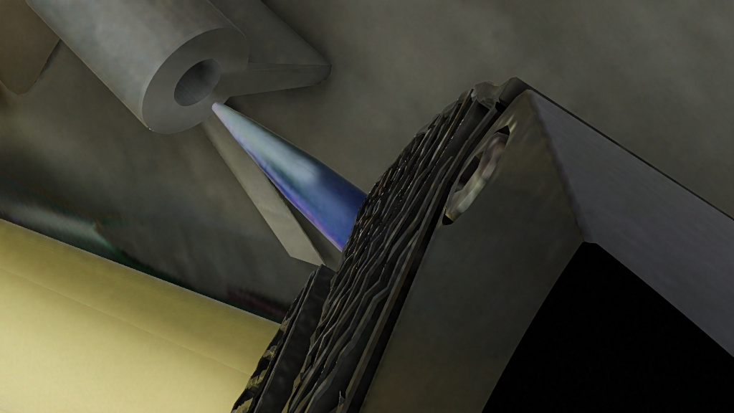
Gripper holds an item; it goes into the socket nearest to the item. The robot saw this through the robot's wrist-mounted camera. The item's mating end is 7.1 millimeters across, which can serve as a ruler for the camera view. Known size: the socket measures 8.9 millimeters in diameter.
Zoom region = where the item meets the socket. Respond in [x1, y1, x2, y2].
[110, 10, 390, 290]
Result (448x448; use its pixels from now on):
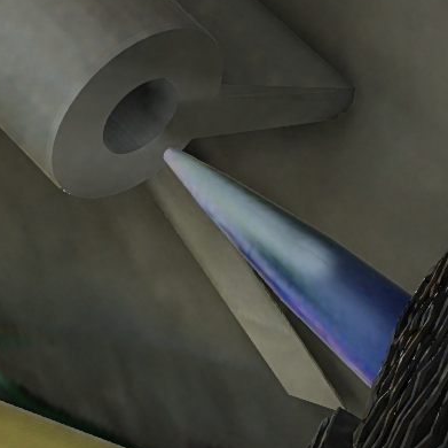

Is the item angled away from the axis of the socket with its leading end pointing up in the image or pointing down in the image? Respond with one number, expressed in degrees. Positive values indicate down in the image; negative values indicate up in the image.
4

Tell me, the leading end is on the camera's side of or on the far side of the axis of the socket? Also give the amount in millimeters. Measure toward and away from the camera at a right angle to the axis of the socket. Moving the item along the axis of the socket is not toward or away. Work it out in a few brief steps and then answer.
Leading end at [167, 151], socket at [141, 117]
Gap along the axis ≈ 6.3 mm
Pushed straight in, it lands at [122, 107]
Its miss has a component of 19.8 px towards the camera
Scale that way ≈ 5.95 px/mm
Offset = 19.8 / 5.95 = 3.3 mm
So: 3.3 mm to the camera's side

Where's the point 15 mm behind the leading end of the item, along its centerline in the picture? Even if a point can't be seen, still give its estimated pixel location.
[289, 254]

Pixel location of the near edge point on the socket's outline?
[122, 98]

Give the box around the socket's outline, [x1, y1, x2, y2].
[102, 78, 178, 153]

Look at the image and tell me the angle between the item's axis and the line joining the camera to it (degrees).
62

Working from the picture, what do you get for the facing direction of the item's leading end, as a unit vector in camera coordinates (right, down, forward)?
[-0.75, -0.62, 0.22]

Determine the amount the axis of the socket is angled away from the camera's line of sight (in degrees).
59

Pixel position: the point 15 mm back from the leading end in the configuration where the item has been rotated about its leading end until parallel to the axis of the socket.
[280, 262]
